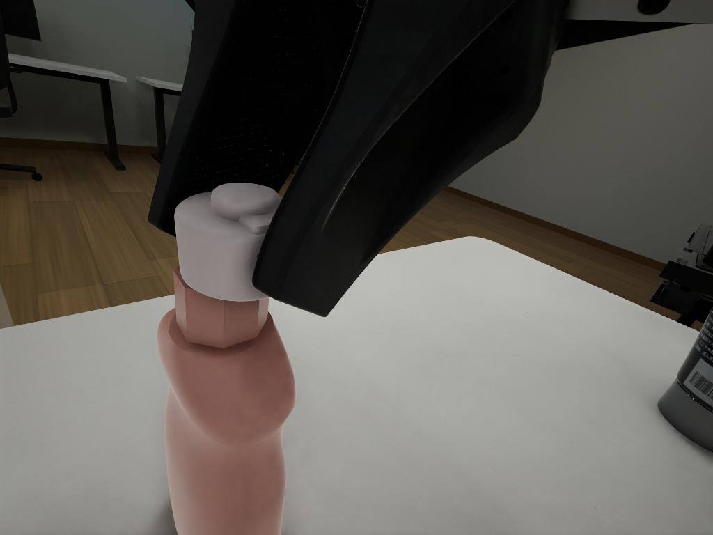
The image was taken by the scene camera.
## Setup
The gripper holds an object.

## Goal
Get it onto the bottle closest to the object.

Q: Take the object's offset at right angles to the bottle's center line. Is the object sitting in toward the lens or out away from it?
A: in
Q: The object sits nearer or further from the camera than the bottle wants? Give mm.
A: Nearer, 1.5 mm.
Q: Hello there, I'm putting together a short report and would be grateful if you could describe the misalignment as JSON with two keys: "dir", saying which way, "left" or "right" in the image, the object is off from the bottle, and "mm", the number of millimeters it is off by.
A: {"dir": "right", "mm": 4.4}
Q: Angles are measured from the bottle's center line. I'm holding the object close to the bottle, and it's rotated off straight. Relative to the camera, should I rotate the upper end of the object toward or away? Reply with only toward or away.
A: away
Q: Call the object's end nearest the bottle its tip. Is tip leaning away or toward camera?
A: away
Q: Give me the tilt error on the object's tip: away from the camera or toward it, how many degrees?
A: Away from the camera, 2°
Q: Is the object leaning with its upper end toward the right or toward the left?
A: Its upper end is leaning toward the left.
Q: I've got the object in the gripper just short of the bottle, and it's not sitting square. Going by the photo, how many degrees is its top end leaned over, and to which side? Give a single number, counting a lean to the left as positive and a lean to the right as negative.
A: 2°
